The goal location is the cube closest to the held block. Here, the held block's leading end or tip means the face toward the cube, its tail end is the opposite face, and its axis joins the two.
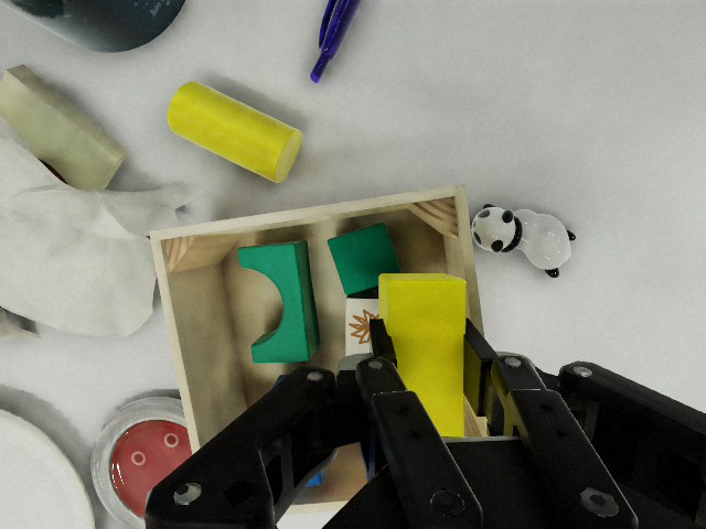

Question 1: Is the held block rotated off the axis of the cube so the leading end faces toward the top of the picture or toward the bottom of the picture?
Down

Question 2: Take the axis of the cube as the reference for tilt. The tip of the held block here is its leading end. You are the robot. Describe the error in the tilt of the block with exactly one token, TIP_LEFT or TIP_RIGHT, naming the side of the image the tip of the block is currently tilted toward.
TIP_LEFT

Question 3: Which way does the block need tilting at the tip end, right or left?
Right

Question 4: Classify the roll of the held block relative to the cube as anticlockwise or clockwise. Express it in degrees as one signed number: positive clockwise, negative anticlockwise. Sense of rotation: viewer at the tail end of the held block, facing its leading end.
-1

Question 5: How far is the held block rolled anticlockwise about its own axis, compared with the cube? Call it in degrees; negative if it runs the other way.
1

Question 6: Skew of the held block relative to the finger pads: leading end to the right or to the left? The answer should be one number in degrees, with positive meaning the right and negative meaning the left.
0
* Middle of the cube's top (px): [376, 329]
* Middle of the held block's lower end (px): [412, 341]
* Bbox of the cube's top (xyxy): [344, 297, 409, 361]
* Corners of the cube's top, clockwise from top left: [345, 297], [409, 298], [407, 361], [344, 359]
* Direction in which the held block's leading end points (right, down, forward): [-0.02, -0.06, 1.00]
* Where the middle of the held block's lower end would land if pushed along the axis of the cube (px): [410, 330]
